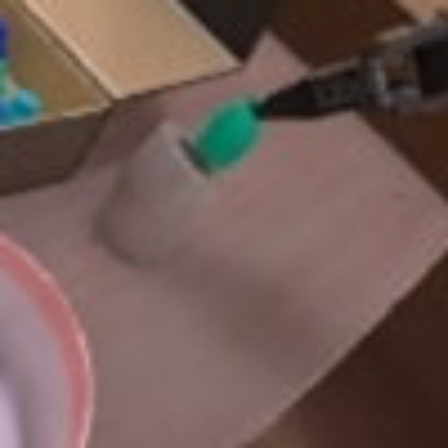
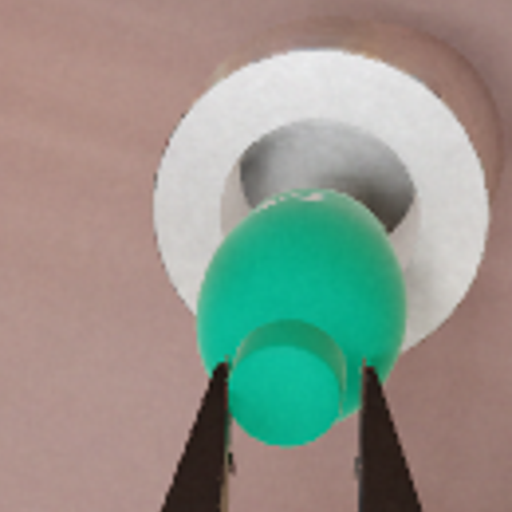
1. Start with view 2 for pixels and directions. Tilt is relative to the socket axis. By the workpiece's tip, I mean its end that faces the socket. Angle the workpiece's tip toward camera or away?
away
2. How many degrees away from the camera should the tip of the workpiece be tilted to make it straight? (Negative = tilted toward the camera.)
2°
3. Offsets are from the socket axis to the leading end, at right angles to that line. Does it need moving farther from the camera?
No.
